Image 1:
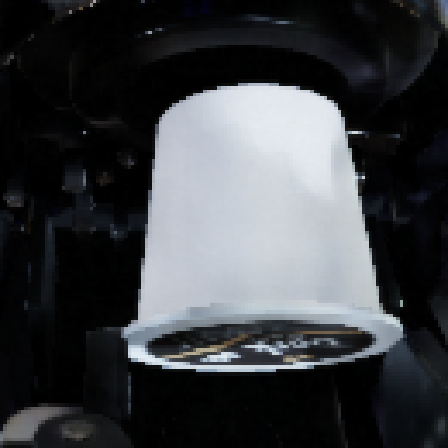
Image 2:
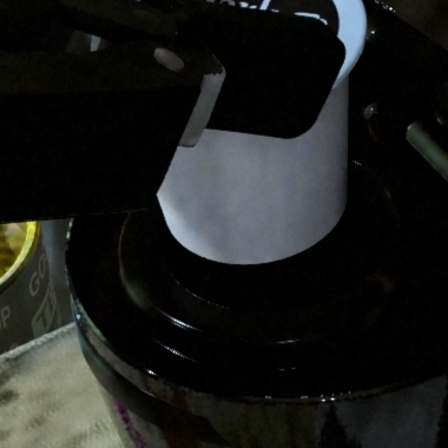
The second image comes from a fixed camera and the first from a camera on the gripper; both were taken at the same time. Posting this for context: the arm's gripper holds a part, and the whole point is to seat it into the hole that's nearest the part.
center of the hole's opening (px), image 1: [231, 102]
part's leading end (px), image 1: [250, 126]
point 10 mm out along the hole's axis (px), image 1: [234, 148]
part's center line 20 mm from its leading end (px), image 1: [255, 224]
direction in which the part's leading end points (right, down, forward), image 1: [0.00, -0.97, 0.23]
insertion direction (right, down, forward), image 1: [-0.01, -0.97, 0.22]
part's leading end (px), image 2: [255, 200]
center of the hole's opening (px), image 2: [278, 228]
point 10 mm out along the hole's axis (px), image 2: [272, 190]
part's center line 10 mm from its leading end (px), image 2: [249, 162]
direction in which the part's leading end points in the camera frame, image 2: [0.12, 0.76, 0.64]
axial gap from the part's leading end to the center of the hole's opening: 0.65 cm
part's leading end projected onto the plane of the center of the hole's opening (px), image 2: [259, 224]
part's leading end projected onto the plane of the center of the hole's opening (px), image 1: [248, 96]
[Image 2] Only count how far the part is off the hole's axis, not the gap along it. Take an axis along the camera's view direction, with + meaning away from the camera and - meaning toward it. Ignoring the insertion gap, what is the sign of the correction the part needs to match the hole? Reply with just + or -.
-
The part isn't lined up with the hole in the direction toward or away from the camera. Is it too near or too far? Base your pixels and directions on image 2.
Too far
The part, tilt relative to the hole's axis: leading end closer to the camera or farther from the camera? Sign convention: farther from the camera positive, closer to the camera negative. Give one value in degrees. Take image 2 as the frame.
0
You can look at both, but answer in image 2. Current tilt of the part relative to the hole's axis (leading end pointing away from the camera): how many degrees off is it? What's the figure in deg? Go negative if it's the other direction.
0
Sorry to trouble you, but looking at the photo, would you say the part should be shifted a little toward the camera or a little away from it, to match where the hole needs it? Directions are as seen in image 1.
away
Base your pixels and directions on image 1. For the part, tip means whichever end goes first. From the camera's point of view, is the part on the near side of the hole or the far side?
The near side.
